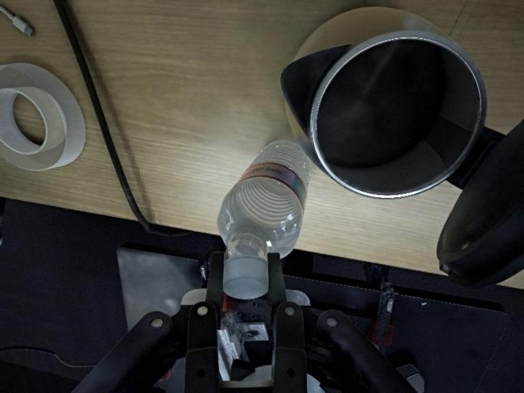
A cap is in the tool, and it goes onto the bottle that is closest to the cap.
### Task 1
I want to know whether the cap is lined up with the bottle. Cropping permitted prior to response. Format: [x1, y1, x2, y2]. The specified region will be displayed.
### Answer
[210, 210, 310, 310]
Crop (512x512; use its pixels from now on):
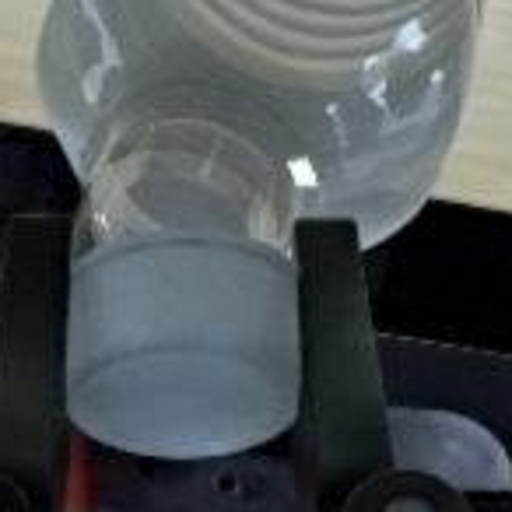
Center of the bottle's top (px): [176, 244]
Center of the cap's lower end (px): [185, 302]
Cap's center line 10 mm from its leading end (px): [184, 384]
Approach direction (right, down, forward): [0.19, -0.38, 0.90]
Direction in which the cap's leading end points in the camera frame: [-0.03, -0.70, 0.72]
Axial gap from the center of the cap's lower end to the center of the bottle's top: 10.3 mm
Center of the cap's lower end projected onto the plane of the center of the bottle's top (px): [206, 250]
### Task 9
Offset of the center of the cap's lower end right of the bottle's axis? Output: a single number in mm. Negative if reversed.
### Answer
3.5
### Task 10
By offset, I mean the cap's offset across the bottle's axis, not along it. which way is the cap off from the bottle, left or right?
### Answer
right
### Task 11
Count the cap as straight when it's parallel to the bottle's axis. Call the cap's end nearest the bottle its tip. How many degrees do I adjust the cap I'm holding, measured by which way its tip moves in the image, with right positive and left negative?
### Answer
18°
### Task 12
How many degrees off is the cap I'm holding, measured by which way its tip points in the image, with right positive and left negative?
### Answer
-18°
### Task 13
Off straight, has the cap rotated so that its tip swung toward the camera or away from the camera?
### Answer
Toward the camera
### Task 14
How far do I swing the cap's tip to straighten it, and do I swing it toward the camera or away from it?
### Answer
17°, away from the camera
